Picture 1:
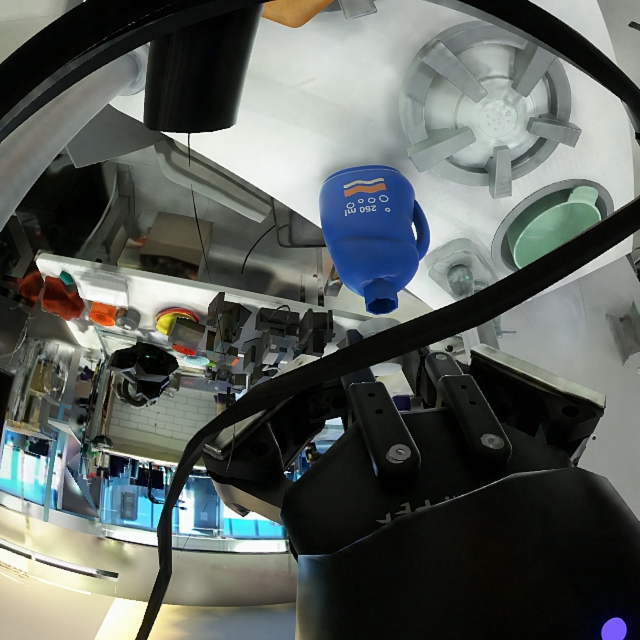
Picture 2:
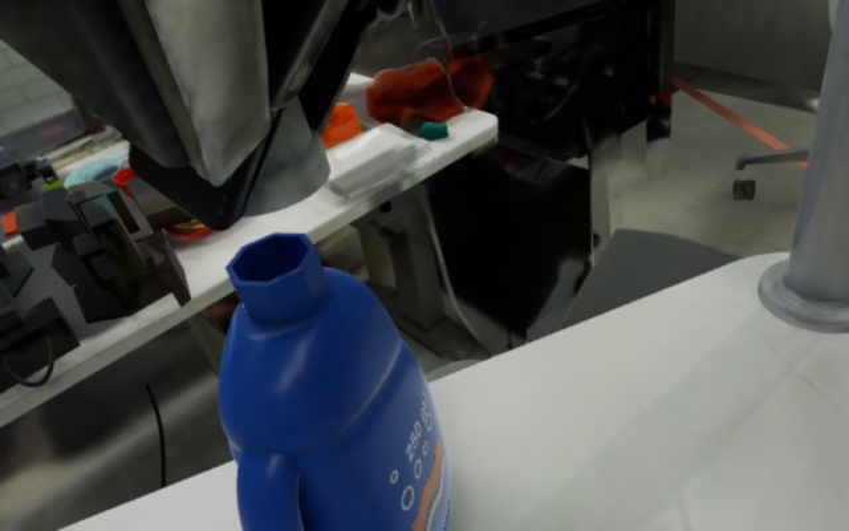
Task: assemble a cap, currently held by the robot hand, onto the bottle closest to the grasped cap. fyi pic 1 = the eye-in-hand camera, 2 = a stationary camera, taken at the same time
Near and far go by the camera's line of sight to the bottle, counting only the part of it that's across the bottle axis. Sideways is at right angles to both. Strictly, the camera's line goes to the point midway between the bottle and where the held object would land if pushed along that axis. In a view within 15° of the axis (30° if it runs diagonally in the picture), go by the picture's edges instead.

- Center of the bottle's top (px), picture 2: (270, 257)

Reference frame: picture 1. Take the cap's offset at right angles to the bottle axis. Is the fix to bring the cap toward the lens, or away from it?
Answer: Away from the lens, 4.3 mm.

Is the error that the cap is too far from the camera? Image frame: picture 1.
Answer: No
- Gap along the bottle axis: 16.1 mm
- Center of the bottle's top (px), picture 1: (382, 306)
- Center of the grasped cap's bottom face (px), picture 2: (270, 185)
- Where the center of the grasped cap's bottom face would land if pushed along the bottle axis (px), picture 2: (293, 249)

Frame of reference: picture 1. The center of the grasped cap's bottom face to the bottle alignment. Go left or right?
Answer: Right

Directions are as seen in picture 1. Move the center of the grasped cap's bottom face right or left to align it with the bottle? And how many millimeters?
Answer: Right, 3.0 mm
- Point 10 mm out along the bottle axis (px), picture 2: (255, 219)
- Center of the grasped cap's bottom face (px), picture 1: (379, 328)
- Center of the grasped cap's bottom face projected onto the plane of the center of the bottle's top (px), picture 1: (376, 302)
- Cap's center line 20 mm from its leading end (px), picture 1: (383, 363)
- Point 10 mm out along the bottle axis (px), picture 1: (384, 321)
